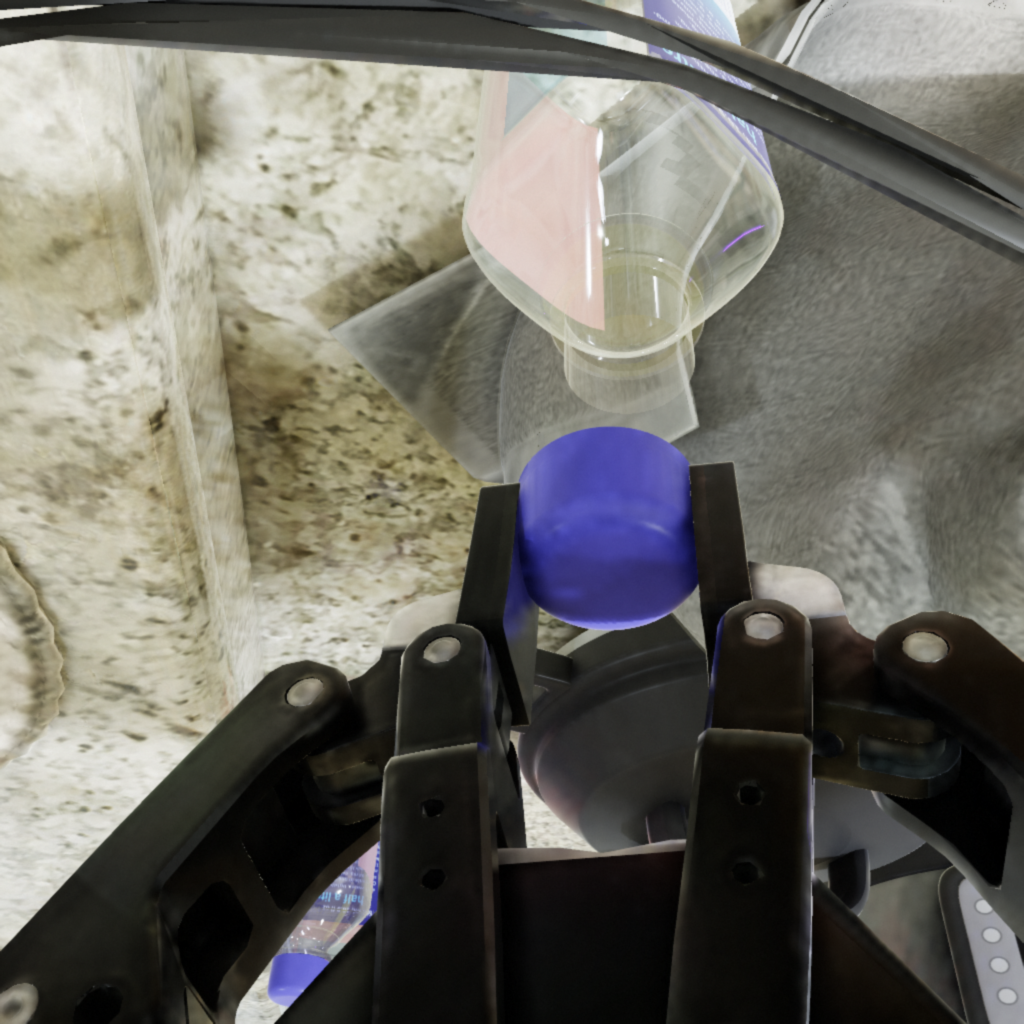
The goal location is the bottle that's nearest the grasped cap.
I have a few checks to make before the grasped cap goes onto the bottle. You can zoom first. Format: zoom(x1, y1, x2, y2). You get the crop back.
zoom(370, 230, 800, 660)
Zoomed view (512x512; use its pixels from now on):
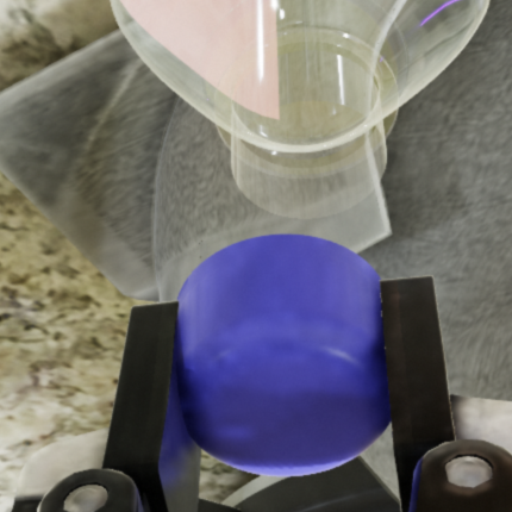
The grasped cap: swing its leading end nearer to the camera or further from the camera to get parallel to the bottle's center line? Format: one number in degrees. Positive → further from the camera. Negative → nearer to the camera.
-5.5
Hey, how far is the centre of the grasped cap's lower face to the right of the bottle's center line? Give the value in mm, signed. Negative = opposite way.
-5
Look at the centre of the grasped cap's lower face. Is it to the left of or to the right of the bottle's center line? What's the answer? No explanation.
left
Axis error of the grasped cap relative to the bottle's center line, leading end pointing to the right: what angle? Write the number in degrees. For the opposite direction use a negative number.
-1.4
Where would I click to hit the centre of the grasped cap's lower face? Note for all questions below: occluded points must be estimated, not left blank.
(281, 315)
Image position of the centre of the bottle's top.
(308, 162)
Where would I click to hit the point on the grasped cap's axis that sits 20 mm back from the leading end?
(287, 416)
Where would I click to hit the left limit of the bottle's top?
(230, 166)
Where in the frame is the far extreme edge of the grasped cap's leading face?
(285, 389)
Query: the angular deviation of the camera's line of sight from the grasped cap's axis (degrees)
42.8 deg
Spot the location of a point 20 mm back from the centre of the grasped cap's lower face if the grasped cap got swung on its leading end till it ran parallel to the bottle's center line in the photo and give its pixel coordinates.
(283, 425)
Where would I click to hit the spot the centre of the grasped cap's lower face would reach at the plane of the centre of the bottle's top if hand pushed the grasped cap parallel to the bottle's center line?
(278, 163)
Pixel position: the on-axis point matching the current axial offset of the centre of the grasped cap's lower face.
(315, 315)
